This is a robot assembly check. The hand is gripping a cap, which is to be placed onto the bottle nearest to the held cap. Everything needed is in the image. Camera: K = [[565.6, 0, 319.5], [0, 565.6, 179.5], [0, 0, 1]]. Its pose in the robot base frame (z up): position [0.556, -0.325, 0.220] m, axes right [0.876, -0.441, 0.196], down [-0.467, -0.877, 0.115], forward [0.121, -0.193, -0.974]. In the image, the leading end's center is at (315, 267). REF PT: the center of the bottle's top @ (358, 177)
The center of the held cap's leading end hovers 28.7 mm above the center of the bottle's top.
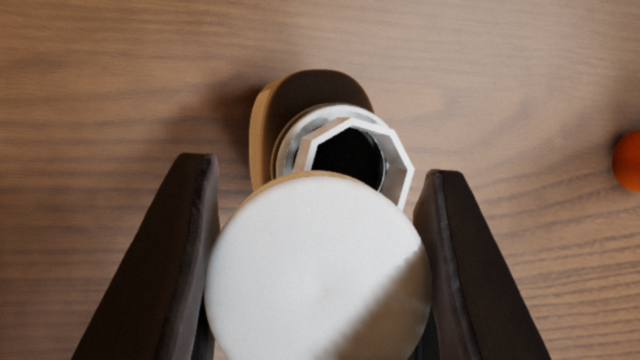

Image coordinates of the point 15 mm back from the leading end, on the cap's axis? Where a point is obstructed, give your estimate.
(318, 290)
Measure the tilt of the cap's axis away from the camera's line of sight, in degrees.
11 deg
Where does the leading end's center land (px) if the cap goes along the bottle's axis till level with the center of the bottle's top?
(288, 229)
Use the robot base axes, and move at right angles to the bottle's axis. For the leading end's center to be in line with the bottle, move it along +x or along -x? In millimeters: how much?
+x, 17.6 mm
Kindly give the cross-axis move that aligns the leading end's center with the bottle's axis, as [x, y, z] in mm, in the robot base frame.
[17.6, 2.7, 0.0]
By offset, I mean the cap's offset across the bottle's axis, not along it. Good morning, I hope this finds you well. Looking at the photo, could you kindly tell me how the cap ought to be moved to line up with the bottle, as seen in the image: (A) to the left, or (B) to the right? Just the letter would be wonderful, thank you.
B
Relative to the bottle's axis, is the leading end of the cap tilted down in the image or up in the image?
Down
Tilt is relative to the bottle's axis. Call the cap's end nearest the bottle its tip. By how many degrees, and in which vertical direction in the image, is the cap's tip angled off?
5° down
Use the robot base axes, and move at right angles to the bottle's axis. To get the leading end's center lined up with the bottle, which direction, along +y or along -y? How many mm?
+y, 2.7 mm
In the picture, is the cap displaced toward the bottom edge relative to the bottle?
Yes
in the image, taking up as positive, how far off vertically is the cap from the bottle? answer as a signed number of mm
-10.3 mm
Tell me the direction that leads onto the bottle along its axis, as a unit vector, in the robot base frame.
[0.00, 0.00, -1.00]
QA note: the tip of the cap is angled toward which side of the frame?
Right
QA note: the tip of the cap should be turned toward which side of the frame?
Left
